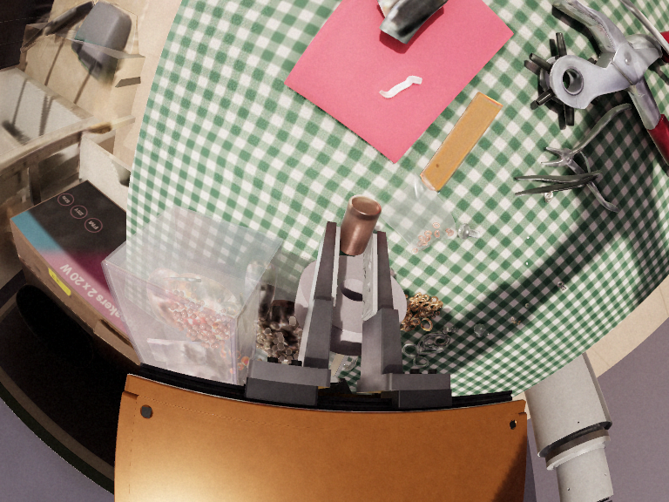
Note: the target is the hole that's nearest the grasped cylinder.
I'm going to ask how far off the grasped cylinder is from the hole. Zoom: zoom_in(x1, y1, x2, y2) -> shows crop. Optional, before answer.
zoom_in(240, 160, 420, 340)
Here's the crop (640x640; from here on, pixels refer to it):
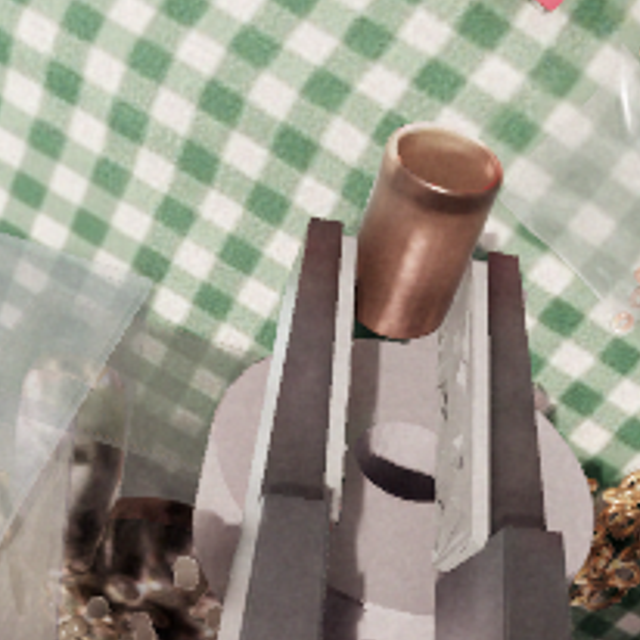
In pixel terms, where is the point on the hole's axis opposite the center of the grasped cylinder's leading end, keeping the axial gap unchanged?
[468, 310]
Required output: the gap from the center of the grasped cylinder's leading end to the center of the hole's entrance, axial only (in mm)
29.8
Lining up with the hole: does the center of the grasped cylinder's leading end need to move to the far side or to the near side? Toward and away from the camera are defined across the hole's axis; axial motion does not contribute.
far side
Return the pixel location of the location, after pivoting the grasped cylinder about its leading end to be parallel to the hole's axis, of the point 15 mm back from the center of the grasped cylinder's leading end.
[422, 211]
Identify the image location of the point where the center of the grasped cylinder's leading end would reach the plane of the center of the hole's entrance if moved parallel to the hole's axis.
[340, 458]
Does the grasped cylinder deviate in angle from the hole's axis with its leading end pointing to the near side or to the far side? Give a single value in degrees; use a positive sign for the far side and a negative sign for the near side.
9
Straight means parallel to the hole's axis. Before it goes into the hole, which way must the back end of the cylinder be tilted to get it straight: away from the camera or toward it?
The back end must be tilted 9° away from the camera.
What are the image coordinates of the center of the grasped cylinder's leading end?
[392, 303]
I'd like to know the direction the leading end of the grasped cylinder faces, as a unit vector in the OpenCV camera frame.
[-0.22, 0.69, 0.69]
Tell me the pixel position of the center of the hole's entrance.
[410, 460]
